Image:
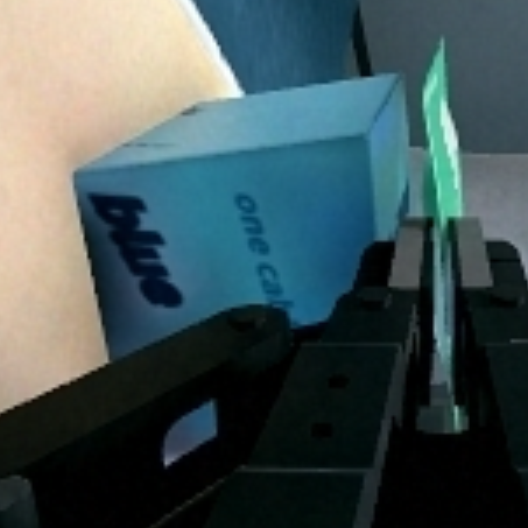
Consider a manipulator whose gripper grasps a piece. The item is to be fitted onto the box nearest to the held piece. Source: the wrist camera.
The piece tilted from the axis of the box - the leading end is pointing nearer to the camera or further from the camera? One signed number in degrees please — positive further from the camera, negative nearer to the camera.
-0.9
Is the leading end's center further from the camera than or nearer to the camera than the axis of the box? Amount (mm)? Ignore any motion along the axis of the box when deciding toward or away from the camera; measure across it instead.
Can't tell exactly from this view: probably between 26.0 mm nearer and 4.0 mm further. I'd look again from closer, or from another side.
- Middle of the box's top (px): (401, 232)
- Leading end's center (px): (427, 232)
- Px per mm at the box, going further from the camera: 0.5
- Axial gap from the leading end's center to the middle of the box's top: 6.8 mm
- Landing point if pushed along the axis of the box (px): (401, 234)
